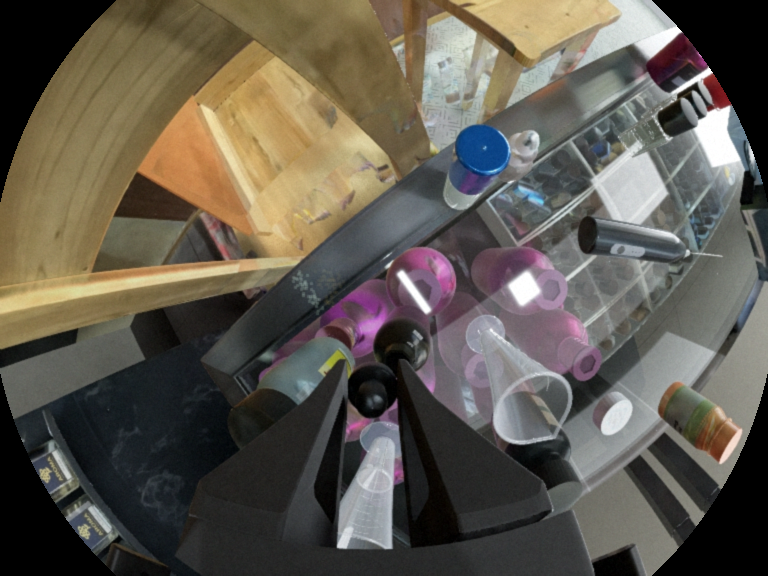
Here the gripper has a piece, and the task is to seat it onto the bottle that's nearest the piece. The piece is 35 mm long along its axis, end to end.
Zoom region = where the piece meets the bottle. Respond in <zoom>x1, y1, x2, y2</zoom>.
<zoom>310, 310, 450, 450</zoom>
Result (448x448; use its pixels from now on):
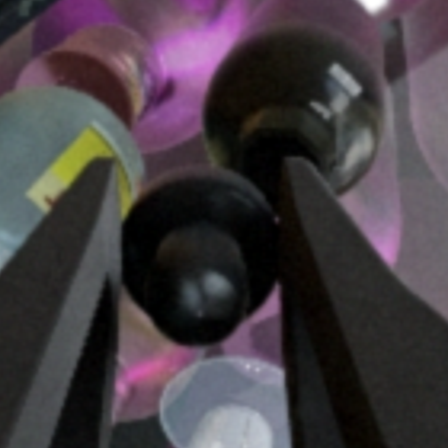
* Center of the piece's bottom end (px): (200, 237)
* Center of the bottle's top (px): (277, 173)
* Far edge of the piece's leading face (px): (177, 304)
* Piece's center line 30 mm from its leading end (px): (196, 299)
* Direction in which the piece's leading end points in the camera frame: [-0.03, 0.12, 0.99]
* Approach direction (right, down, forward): [0.16, -0.13, 0.98]
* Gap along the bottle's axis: 19.9 mm
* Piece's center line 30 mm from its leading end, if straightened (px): (148, 353)
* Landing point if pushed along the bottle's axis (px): (224, 182)
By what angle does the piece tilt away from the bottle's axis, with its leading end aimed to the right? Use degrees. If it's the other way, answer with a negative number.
-5
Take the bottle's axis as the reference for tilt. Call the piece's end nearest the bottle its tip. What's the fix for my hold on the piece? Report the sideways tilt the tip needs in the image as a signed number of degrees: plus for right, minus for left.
5°
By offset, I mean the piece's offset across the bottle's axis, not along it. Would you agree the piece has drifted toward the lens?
No
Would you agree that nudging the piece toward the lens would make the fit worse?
No
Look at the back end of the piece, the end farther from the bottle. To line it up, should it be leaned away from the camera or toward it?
Away
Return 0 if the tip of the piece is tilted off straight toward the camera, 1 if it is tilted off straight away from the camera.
1
